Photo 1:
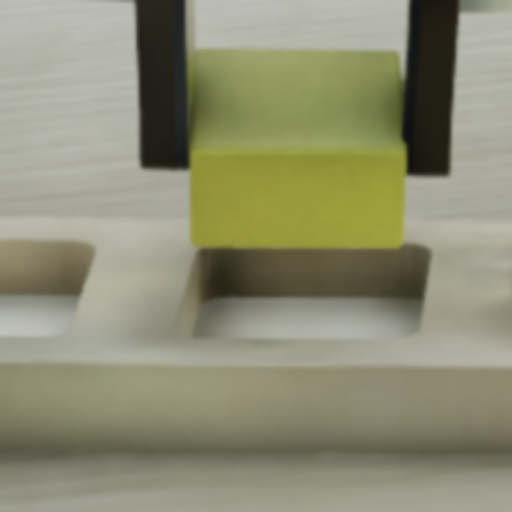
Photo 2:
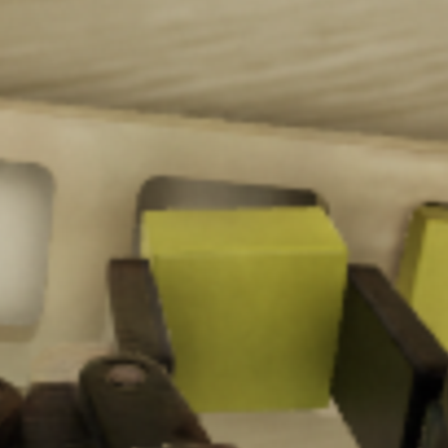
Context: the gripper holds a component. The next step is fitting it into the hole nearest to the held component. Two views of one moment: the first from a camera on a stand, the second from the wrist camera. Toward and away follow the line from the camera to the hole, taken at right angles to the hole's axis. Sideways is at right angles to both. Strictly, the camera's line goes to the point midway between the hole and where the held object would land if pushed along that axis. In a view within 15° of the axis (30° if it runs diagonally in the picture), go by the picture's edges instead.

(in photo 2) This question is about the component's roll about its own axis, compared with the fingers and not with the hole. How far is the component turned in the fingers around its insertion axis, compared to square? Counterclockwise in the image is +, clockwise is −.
2°

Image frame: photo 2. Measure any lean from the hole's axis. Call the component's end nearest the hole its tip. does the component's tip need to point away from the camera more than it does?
yes

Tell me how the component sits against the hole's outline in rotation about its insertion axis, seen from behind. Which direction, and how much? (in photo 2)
Counterclockwise, 6 degrees

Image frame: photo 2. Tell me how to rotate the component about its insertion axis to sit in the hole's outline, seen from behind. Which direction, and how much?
Clockwise, 6 degrees

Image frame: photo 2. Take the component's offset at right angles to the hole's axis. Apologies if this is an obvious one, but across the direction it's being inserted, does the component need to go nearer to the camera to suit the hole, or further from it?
further
